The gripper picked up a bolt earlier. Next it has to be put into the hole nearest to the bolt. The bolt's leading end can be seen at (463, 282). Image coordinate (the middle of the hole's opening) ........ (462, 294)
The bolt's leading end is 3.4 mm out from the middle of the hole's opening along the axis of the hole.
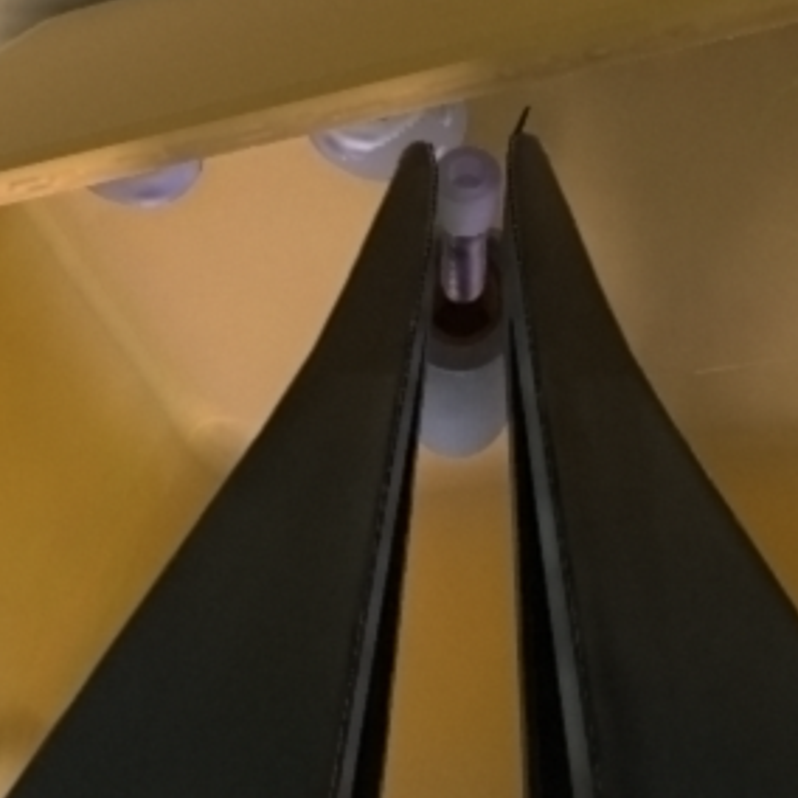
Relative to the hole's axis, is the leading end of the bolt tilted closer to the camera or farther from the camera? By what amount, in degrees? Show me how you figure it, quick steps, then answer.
Leading end at (463, 282)
20 mm back along its center line: (466, 185)
If it were straight, that would be at (465, 204)
The difference has a component of 20.0 px farther from the camera
At about 7.3 px/mm, that's 20.0 / 7.3 = 2.7 mm
Its back end leans asin(2.7 / 20) = 8° that way, so its leading end points closer to the camera
=> 8° closer
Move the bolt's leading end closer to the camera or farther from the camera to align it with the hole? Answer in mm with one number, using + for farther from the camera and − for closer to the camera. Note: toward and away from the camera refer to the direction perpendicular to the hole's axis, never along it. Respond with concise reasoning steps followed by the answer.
Leading end at (463, 282), hole at (462, 294)
Gap along the axis ≈ 3.4 mm
Pushed straight in, it lands at (462, 294)
Its miss has a component of 0.3 px closer to the camera
Scale that way ≈ 7.42 px/mm
Offset = 0.3 / 7.42 = 0.0 mm
=> 0.0
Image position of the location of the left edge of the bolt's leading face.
(442, 282)
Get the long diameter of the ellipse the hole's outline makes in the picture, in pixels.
82
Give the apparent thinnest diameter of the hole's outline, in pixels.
72
